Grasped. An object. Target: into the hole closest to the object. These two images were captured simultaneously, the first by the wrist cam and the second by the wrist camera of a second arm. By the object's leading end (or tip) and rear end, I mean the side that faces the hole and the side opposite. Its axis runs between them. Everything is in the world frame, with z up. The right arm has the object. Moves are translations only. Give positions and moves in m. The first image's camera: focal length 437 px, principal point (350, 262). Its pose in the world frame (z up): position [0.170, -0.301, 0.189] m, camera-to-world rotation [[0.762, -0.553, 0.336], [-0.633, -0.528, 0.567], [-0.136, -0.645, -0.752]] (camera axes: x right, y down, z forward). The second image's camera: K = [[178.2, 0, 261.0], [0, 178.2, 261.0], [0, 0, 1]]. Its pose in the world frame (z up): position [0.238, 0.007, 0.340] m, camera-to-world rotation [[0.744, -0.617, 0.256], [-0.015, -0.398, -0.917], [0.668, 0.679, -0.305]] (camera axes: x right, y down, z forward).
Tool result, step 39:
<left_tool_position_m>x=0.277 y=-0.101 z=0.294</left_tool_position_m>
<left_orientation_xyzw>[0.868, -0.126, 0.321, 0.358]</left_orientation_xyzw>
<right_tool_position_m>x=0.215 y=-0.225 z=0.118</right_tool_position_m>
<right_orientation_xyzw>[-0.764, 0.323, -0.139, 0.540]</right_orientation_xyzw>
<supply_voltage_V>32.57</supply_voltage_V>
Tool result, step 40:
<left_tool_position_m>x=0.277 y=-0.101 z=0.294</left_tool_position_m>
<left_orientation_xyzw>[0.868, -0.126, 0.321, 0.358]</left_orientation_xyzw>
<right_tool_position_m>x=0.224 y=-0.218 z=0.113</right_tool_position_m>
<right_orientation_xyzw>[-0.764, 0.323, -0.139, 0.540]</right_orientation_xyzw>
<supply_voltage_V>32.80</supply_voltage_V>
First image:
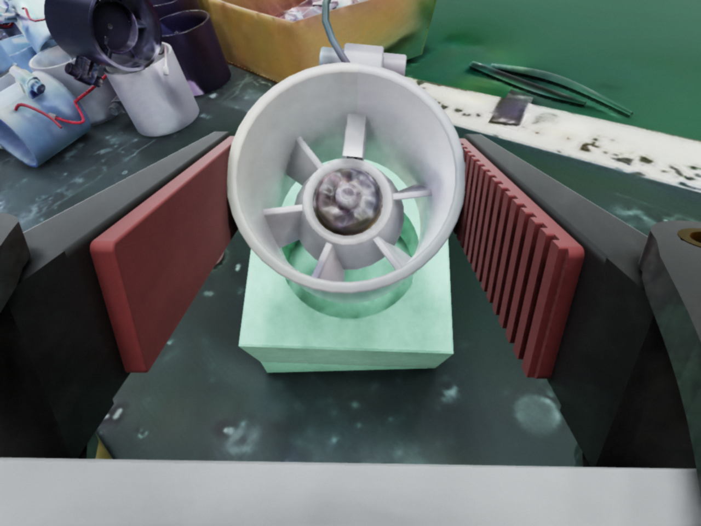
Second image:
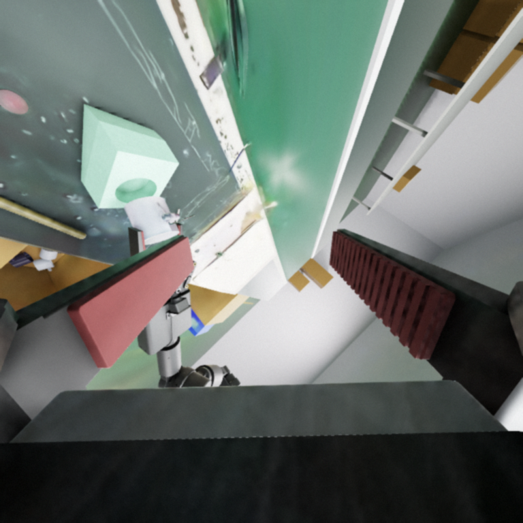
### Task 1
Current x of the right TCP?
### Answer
0.224 m

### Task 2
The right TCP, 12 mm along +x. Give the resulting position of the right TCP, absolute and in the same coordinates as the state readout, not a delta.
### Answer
x=0.236 y=-0.218 z=0.113

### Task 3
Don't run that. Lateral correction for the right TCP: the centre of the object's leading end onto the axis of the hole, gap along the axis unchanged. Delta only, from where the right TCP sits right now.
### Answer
x=0.000 y=0.000 z=0.000
